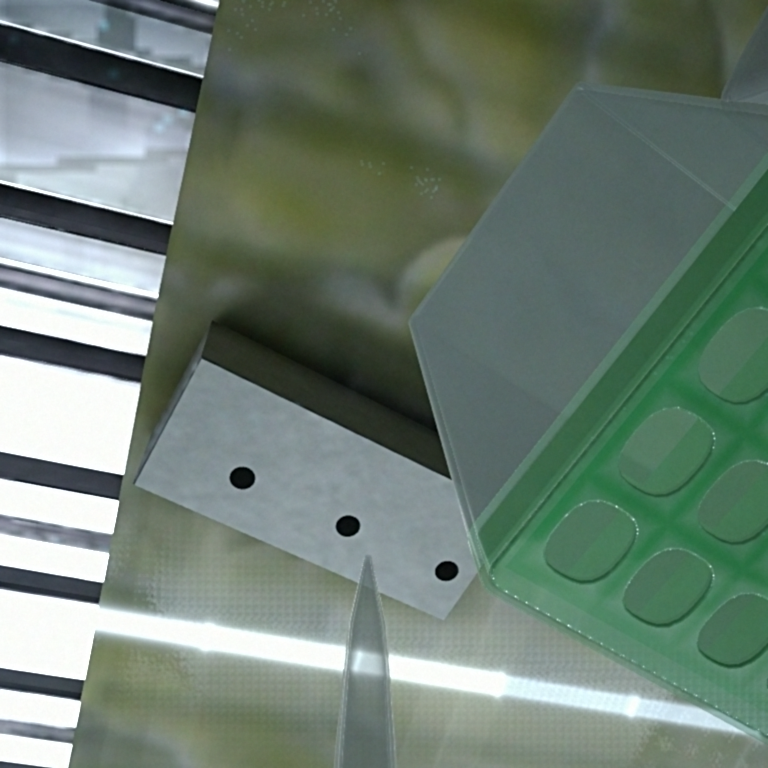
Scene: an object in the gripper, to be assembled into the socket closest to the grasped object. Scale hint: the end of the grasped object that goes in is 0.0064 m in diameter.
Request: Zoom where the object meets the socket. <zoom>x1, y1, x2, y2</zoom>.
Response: <zoom>240, 450, 470, 680</zoom>
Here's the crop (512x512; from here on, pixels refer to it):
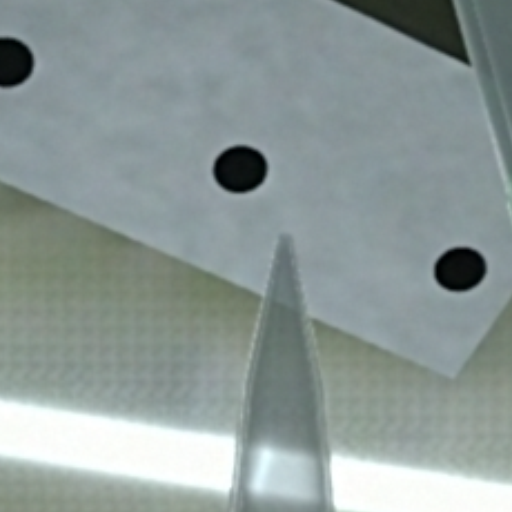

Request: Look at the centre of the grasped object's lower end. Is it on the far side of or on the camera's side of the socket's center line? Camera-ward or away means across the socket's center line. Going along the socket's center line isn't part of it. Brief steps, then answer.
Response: Leading end at x=285, y=241, socket at x=240, y=169
Gap along the axis ≈ 25.9 mm
Pushed straight in, it lands at x=271, y=127
Its miss has a component of 38.8 px towards the camera
Scale that way ≈ 6.87 px/mm
Offset = 38.8 / 6.87 = 5.6 mm
Final answer: camera's side

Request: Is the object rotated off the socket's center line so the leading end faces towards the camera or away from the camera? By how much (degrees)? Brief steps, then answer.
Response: If it were straight, the object would be seen about 33° from end-on
It's seen about 25° from end-on
Its rear end leans 33 - 25 = 8° towards the camera, so its leading end points away from the camera
Final answer: 8 deg away

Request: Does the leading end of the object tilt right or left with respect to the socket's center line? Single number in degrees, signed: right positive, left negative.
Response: 3
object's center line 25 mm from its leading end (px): x=283, y=346
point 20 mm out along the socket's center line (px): x=248, y=258
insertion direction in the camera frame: [-0.08, -0.37, 0.92]
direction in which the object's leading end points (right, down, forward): [-0.01, -0.24, 0.97]
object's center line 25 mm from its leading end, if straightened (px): x=301, y=376
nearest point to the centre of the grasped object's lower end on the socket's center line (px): x=250, y=287
